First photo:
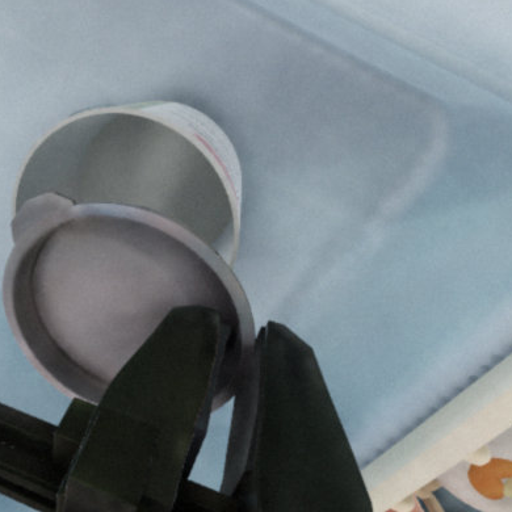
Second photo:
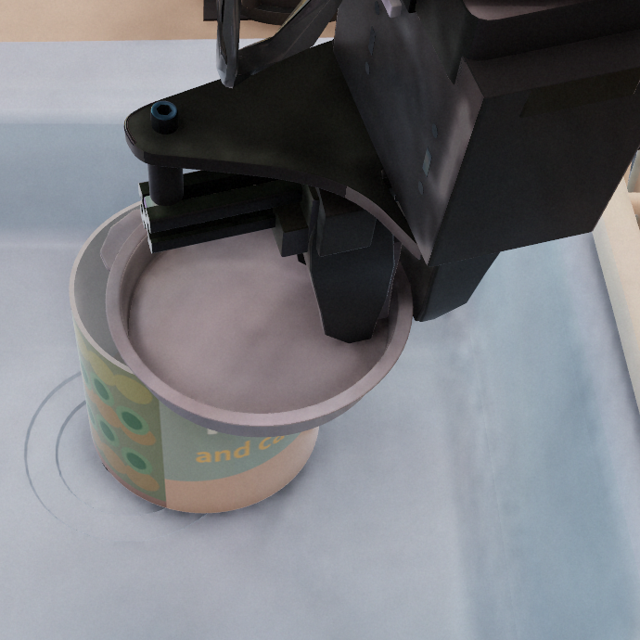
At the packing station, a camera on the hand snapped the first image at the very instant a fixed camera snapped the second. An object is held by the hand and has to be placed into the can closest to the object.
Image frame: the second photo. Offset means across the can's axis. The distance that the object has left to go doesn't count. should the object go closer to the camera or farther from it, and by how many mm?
farther from the camera, 15.9 mm
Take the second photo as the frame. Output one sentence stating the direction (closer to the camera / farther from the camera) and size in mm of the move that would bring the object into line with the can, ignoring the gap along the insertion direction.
Move it 15.9 mm farther from the camera.
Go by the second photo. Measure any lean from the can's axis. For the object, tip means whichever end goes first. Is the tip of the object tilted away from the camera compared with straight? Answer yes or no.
yes
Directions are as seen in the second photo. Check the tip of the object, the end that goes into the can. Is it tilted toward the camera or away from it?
Away from it
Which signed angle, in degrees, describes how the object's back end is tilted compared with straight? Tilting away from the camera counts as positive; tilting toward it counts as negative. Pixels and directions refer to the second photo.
-4°
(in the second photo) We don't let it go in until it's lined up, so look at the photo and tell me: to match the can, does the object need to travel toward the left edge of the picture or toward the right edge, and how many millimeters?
Toward the left edge, 12.7 mm
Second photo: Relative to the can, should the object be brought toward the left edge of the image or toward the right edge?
It should be brought toward the left edge.
